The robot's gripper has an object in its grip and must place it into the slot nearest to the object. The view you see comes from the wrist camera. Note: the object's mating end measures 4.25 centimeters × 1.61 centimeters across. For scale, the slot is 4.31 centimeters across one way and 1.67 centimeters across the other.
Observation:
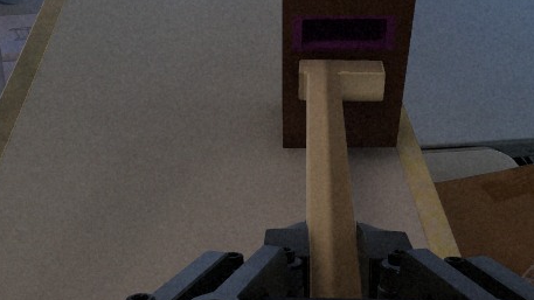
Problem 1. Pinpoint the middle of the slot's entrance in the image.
[343, 33]
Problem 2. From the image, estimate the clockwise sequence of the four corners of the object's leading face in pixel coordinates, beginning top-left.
[299, 58], [382, 59], [380, 87], [298, 86]
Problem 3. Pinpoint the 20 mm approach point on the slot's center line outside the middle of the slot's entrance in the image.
[347, 53]
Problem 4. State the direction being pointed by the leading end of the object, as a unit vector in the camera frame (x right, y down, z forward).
[0.05, -0.51, 0.86]
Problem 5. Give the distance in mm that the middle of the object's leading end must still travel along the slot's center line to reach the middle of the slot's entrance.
10.5 mm
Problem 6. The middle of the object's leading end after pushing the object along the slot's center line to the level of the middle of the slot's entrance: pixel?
[338, 63]
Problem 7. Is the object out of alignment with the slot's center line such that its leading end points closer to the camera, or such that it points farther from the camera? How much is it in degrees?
farther, 7°
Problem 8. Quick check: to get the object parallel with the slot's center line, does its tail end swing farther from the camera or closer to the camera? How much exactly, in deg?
farther, 7°
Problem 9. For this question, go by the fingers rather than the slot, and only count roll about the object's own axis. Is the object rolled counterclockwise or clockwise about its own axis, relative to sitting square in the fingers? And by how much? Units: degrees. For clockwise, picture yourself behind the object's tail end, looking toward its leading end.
0°
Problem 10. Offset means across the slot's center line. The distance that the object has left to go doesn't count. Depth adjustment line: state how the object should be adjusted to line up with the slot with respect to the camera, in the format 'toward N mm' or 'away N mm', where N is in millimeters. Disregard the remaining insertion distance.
toward 16.9 mm
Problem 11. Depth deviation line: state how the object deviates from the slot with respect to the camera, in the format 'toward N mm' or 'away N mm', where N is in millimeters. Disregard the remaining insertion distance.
away 16.9 mm
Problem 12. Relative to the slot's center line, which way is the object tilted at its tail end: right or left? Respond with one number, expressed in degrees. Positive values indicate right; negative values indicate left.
-1
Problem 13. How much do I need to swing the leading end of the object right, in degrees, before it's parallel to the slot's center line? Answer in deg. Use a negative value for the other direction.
-1
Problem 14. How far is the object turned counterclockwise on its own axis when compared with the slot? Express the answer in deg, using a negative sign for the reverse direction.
0
